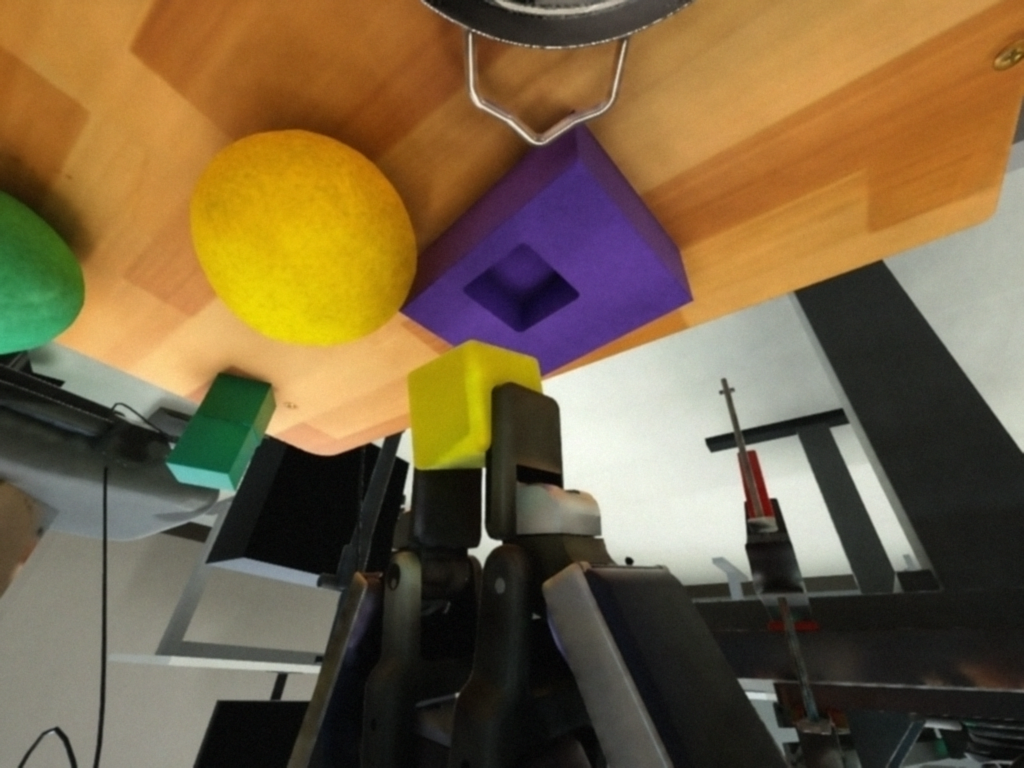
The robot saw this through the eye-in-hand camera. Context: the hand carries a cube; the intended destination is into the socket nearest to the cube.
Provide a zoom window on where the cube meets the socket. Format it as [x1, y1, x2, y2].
[290, 120, 640, 470]
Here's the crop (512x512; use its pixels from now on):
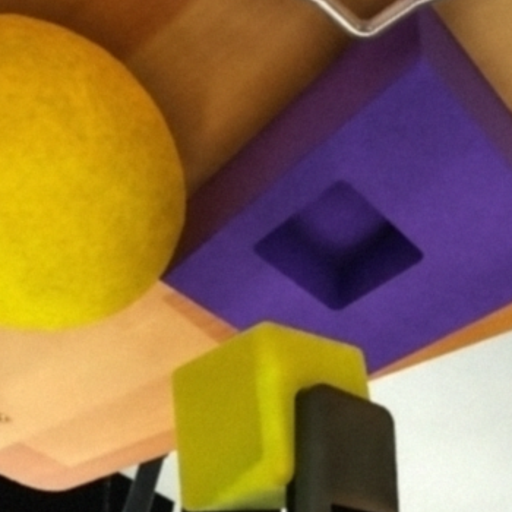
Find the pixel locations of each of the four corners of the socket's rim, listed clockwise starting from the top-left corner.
[249, 248], [341, 176], [427, 257], [335, 313]
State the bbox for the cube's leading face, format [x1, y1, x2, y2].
[166, 316, 364, 386]
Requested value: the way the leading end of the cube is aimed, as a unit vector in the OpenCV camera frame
[-0.14, -0.95, 0.29]
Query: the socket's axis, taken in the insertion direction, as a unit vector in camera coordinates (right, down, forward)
[0.05, -0.82, 0.58]
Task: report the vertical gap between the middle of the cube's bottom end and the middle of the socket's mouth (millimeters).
34.0 mm
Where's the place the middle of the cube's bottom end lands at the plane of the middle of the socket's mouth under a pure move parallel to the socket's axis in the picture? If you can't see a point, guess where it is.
[282, 244]
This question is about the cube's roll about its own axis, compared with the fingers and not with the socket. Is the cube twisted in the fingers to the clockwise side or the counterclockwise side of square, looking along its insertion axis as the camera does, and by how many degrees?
the clockwise side, 4 degrees
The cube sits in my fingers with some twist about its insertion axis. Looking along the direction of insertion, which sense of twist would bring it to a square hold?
Counterclockwise
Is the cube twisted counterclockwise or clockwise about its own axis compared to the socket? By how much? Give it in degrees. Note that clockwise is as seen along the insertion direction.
Clockwise, 2°
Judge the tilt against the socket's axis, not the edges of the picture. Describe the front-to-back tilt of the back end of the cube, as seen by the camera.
Leaning away from the camera
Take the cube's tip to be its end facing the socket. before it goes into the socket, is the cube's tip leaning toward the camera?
yes
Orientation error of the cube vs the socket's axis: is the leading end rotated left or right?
Left
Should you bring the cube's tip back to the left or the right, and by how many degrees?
The right, 12°
